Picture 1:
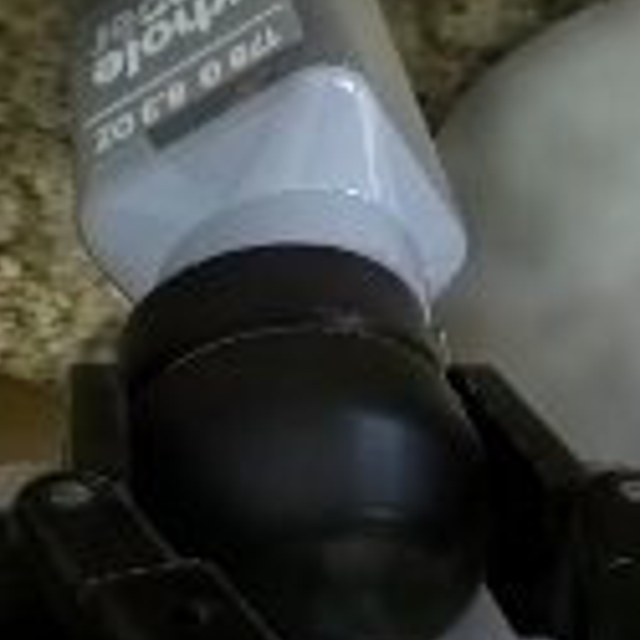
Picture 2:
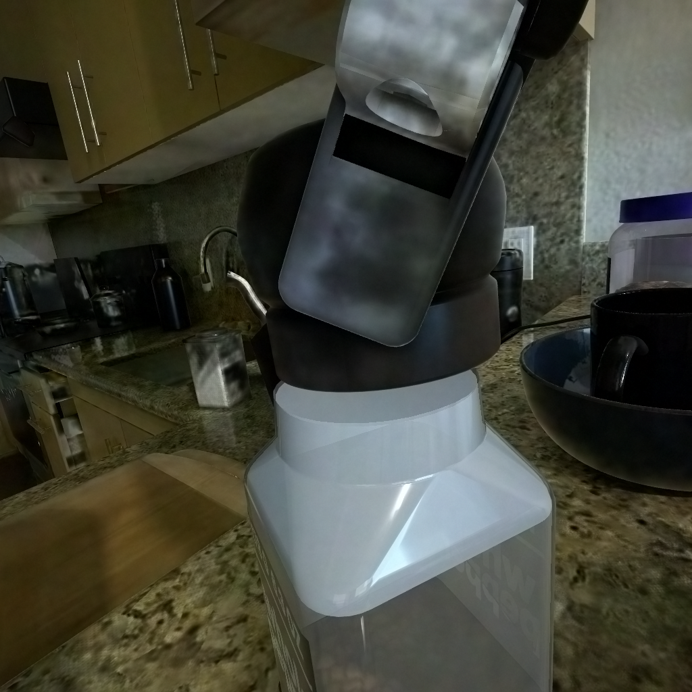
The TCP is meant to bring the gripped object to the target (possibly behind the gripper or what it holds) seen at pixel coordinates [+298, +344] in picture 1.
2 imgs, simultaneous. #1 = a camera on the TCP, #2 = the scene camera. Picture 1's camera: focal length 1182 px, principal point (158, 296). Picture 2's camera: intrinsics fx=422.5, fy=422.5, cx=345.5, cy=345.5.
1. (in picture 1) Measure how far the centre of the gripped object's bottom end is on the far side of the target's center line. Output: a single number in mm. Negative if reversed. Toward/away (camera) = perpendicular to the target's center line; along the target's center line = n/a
-3.5
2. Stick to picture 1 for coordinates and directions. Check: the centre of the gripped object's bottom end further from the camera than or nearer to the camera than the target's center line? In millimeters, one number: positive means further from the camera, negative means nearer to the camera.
-3.5
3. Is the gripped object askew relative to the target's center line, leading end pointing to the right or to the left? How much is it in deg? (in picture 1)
1.5° right
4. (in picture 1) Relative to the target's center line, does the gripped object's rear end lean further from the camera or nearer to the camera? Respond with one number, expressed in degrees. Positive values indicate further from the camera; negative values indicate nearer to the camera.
2.4
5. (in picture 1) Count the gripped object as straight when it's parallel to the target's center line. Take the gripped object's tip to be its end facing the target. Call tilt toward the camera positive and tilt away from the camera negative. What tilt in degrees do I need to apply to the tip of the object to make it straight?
-2.4°
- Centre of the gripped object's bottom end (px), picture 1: (270, 353)
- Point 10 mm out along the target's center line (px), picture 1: (309, 393)
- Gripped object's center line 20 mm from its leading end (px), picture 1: (288, 463)
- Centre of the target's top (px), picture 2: (373, 378)
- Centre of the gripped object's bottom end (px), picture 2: (385, 354)
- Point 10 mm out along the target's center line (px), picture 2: (369, 332)
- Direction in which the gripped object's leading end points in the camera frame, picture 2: [0.15, 0.96, 0.23]
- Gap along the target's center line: 3.6 mm
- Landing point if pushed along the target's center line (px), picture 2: (386, 369)
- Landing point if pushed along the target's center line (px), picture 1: (266, 335)
